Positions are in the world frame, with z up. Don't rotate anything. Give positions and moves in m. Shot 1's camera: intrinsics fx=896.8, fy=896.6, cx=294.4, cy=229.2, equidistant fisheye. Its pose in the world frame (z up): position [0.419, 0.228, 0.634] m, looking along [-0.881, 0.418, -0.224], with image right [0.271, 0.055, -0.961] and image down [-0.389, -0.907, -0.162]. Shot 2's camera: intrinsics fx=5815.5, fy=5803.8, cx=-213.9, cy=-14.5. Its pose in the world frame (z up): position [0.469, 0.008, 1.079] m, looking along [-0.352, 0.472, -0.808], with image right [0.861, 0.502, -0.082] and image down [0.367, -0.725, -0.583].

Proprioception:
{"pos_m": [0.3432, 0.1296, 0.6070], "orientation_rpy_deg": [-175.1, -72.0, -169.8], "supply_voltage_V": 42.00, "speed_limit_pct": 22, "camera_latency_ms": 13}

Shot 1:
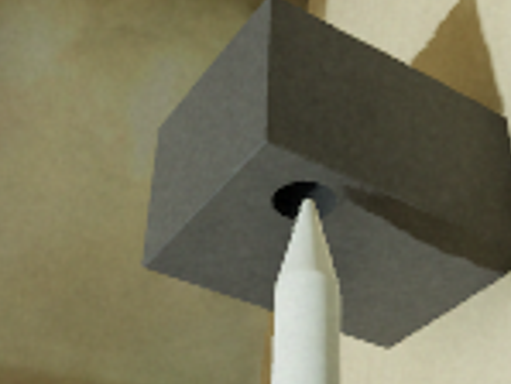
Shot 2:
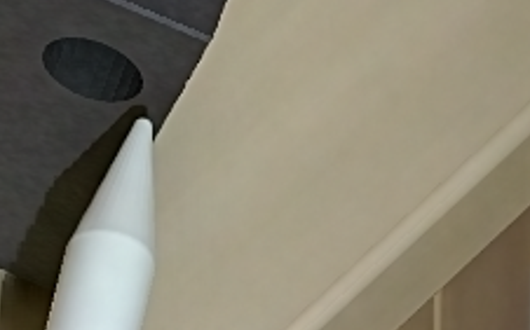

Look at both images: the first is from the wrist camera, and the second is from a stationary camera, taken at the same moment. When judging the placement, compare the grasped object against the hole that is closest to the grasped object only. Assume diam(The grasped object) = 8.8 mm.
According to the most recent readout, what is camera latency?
13 ms

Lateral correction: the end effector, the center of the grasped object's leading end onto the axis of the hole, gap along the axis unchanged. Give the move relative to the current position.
[-0.0071, -0.0014, -0.0015]

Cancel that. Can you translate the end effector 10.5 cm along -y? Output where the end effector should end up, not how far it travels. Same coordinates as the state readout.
[0.3432, 0.0246, 0.6070]
